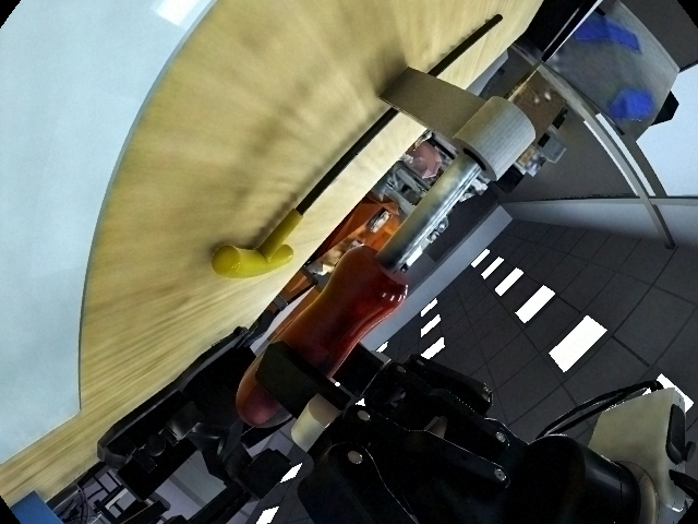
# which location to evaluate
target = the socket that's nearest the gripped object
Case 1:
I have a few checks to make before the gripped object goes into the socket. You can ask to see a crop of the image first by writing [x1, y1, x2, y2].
[410, 130, 520, 240]
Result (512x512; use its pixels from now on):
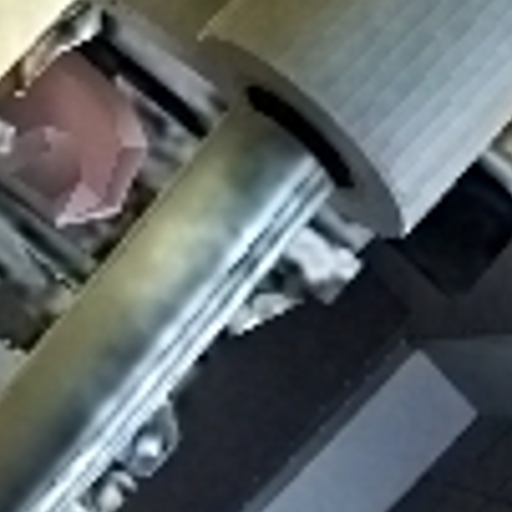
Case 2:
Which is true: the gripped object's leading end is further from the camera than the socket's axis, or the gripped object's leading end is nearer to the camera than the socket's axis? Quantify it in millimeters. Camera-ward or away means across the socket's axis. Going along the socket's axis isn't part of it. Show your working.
Leading end at (284, 145), socket at (299, 137)
Gap along the axis ≈ 0.7 mm
Pushed straight in, it lands at (289, 139)
Its miss has a component of 8.3 px further from the camera
Scale that way ≈ 3.1 px/mm
Offset = 8.3 / 3.1 = 2.7 mm
So: further, 2.7 mm
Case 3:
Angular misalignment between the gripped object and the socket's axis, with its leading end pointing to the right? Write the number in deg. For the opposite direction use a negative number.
-4
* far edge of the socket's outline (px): (288, 149)
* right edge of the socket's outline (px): (352, 189)
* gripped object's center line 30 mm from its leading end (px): (43, 435)
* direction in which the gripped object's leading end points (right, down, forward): [0.61, -0.74, -0.30]
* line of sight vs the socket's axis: 76°
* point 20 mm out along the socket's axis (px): (124, 322)
